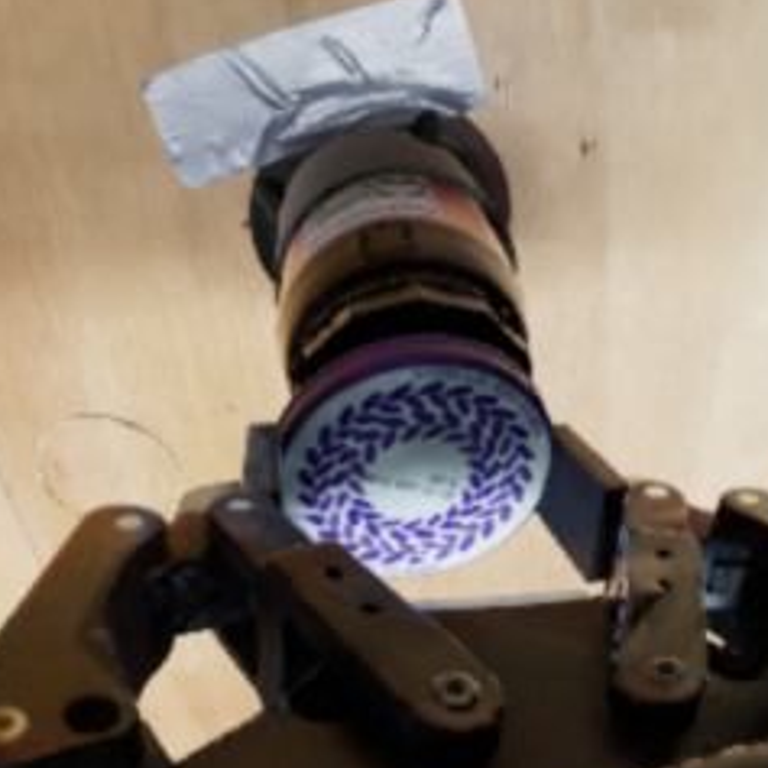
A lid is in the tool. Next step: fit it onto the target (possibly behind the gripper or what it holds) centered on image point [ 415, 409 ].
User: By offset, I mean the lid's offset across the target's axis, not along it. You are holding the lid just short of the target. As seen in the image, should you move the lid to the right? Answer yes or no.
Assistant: Yes
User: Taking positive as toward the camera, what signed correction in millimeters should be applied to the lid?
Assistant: +5.9 mm
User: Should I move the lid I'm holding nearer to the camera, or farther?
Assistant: I should move it nearer.
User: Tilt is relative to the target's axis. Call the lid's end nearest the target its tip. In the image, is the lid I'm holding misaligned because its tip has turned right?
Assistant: No
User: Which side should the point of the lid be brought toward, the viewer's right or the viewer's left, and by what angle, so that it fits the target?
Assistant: The viewer's right, 4°
